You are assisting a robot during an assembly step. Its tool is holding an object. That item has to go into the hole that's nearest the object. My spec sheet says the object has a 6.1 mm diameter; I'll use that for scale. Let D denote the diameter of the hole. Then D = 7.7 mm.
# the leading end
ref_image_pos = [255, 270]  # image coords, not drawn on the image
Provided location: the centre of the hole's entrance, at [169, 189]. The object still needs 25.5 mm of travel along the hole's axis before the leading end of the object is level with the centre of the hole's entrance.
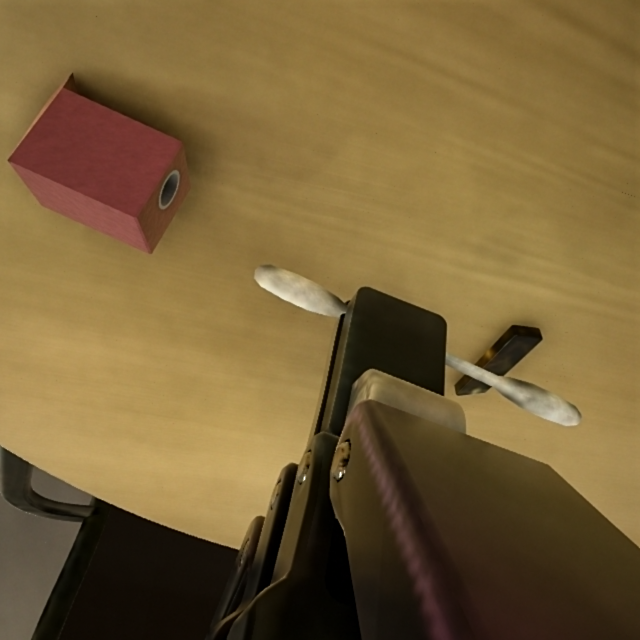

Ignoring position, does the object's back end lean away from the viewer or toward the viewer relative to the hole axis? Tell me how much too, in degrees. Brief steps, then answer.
If it were straight, the object would be seen about 82° from end-on
It's seen about 86° from end-on
Its back end leans 86 - 82 = 4° away from the viewer, so its leading end points toward the viewer
=> 4° away
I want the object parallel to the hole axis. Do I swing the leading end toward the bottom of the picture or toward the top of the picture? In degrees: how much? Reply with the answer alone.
1° down
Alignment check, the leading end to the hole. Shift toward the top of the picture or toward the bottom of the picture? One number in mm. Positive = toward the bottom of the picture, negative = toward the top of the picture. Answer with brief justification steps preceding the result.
Leading end at [255, 270], hole at [169, 189]
Gap along the axis ≈ 25.5 mm
Pushed straight in, it lands at [147, 221]
Its miss has a component of 38.3 px toward the bottom of the picture
Scale that way ≈ 4.54 px/mm
Offset = 38.3 / 4.54 = 8.4 mm
=> -8.4
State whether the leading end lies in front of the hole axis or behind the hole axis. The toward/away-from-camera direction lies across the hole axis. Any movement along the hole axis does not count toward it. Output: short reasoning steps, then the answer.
Leading end at [255, 270], hole at [169, 189]
Gap along the axis ≈ 25.5 mm
Pushed straight in, it lands at [147, 221]
Its miss has a component of 8.3 px toward the viewer
Scale that way ≈ 1.66 px/mm
Offset = 8.3 / 1.66 = 5.0 mm
=> in front
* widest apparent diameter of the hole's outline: 35 px
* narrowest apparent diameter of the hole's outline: 12 px
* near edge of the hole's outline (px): [163, 186]
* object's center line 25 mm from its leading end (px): [358, 318]
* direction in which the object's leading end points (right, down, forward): [-0.91, -0.41, -0.09]
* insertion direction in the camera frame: [-0.91, -0.41, -0.02]
